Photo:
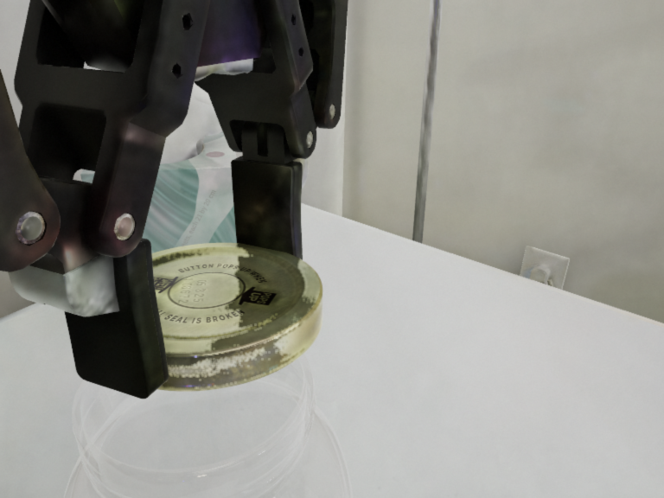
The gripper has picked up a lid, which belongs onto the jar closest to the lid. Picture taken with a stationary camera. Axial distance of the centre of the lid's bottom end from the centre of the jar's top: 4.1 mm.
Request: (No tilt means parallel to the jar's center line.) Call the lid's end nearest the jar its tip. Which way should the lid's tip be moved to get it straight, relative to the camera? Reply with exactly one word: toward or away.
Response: away
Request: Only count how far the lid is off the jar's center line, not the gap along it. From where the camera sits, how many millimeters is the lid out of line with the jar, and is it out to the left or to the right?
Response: 5.8 mm, to the right
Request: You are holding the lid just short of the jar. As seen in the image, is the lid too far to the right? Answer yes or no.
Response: Yes
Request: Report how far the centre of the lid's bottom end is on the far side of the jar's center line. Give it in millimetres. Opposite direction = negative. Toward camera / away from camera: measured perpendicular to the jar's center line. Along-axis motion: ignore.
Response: 20.4
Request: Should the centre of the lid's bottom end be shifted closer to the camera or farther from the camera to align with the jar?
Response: closer
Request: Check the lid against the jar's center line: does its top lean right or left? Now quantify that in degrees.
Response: 1° right
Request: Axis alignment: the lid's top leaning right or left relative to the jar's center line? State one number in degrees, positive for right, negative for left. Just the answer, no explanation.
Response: 1
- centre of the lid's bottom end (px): (210, 319)
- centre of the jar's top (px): (196, 380)
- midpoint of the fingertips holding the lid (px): (213, 330)
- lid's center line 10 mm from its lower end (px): (208, 289)
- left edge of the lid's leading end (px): (89, 335)
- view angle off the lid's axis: 59°
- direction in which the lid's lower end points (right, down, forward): [-0.02, 0.91, 0.41]
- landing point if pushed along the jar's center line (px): (212, 330)
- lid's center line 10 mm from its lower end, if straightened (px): (207, 290)
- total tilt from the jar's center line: 4°
